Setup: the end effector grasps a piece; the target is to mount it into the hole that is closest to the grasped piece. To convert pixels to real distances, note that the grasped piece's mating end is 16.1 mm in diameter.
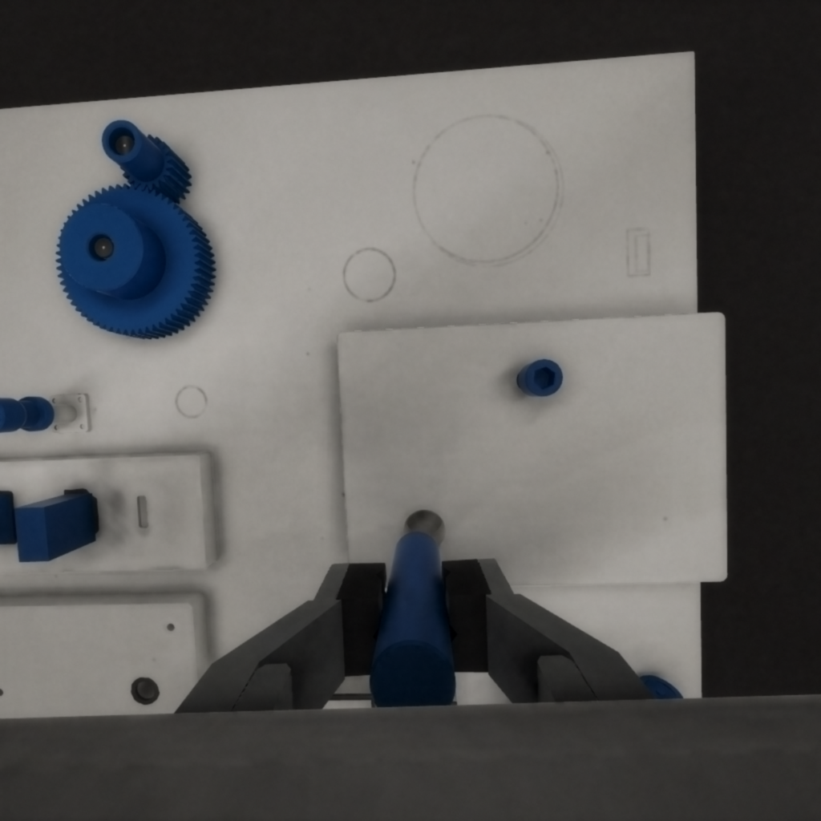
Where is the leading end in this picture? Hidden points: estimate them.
(417, 553)
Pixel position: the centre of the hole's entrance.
(424, 530)
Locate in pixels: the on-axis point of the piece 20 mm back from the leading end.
(416, 587)
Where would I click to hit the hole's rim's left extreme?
(403, 530)
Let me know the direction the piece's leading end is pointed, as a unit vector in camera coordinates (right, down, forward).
[0.04, 0.01, 1.00]
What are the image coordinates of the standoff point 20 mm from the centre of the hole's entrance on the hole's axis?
(425, 557)
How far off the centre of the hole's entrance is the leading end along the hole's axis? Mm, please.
15 mm
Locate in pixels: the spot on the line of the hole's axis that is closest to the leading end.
(425, 549)
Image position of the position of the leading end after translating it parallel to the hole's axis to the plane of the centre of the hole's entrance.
(417, 534)
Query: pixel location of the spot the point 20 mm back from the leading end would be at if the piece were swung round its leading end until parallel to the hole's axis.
(416, 590)
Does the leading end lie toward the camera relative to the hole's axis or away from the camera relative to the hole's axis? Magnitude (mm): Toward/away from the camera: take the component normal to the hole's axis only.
2 mm away
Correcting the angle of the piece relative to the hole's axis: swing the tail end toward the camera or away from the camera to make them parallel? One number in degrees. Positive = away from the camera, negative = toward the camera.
2.6
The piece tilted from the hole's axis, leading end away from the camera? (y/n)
Yes
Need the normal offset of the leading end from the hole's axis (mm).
3
